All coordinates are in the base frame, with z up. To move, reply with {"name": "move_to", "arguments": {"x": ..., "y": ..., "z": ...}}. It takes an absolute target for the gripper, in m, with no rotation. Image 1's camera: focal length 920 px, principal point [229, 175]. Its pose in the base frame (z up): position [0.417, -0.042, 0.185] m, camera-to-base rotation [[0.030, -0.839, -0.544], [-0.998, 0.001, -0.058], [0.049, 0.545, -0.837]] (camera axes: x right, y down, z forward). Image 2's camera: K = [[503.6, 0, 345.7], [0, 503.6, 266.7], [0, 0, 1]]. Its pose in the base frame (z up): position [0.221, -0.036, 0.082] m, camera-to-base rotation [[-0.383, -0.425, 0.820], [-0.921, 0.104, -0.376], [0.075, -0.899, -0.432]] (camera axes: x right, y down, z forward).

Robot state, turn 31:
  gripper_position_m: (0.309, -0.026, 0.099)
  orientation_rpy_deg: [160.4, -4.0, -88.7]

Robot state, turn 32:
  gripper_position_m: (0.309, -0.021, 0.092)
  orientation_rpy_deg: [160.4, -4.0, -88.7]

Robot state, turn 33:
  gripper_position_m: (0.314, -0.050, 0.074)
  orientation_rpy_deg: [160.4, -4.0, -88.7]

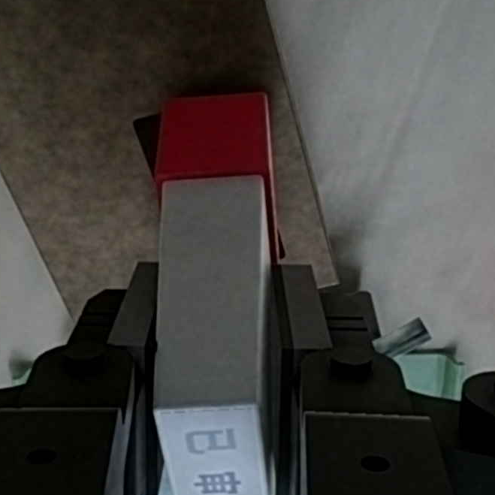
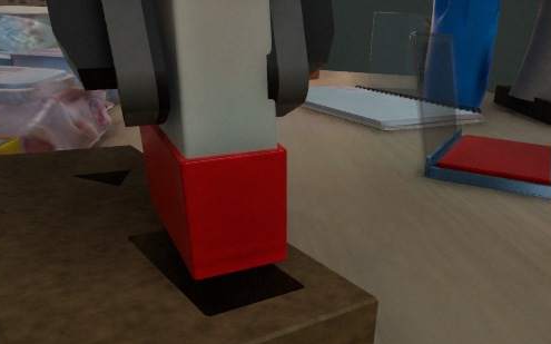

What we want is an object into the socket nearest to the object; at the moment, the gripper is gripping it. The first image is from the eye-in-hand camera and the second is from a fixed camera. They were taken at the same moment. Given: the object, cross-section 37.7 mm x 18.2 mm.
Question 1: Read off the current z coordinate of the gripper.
0.074 m
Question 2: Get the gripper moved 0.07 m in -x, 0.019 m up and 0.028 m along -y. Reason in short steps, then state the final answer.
Now at (0.314, -0.050, 0.074)
Move by (-0.070, -0.028, 0.019)
x: 0.314 - 0.070 = 0.244
y: -0.050 - 0.028 = -0.078
z: 0.074 + 0.019 = 0.093
Answer: {"name": "move_to", "arguments": {"x": 0.244, "y": -0.078, "z": 0.093}}
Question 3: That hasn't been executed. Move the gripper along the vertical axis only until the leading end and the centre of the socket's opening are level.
{"name": "move_to", "arguments": {"x": 0.314, "y": -0.050, "z": 0.069}}
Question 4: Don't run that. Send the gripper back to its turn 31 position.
{"name": "move_to", "arguments": {"x": 0.309, "y": -0.026, "z": 0.099}}
